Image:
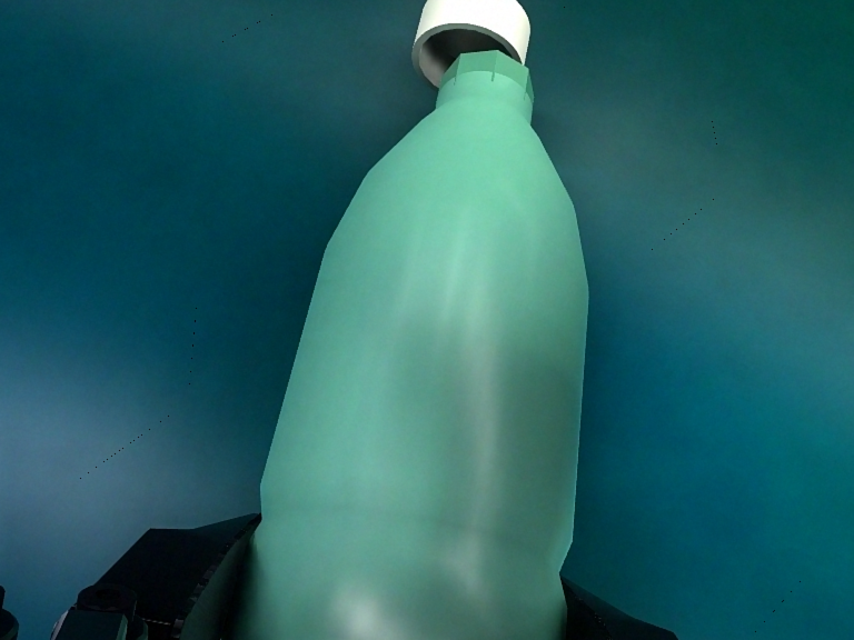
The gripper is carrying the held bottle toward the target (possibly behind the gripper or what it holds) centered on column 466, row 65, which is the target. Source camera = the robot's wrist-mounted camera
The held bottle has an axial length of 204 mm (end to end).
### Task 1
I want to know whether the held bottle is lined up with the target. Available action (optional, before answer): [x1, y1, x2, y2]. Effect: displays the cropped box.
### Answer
[250, 0, 670, 420]
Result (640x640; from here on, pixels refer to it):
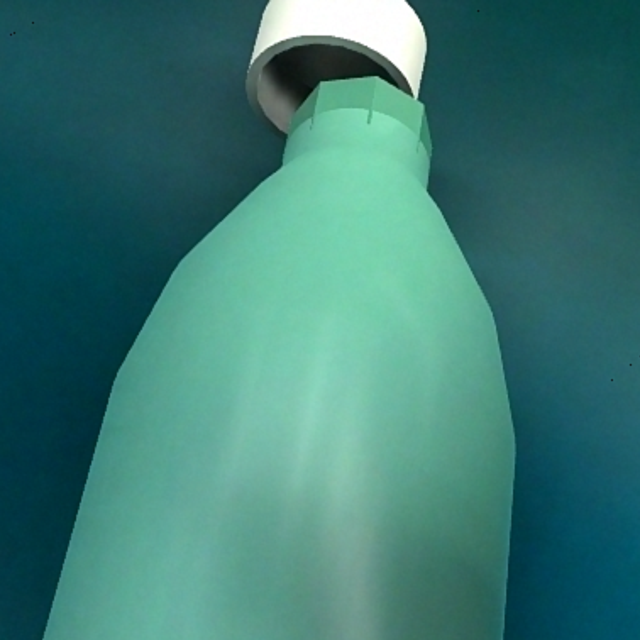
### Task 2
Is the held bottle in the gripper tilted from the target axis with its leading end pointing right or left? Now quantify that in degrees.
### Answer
1 degree left
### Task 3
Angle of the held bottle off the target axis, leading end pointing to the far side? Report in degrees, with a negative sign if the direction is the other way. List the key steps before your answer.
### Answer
If it were straight, the held bottle would be seen about 50° from end-on
It's seen about 44° from end-on
Its back end leans 50 - 44 = 6° to the near side, so its leading end points to the far side
=> 6
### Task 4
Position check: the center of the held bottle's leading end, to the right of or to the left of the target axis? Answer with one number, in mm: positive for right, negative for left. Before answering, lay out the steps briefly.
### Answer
Leading end at (362, 132), target at (329, 100)
Gap along the axis ≈ 5.5 mm
Pushed straight in, it lands at (367, 107)
Its miss has a component of 38.0 px right
Scale that way ≈ 5.64 px/mm
Offset = 38.0 / 5.64 = 6.7 mm
=> 6.7
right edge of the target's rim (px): (403, 116)
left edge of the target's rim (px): (256, 84)
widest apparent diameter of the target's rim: 148 px
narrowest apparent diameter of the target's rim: 102 px
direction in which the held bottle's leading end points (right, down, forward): [0.16, -0.86, 0.48]
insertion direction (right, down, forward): [0.20, -0.91, 0.37]
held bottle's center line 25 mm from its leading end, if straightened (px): (337, 250)
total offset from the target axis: 6.8 mm
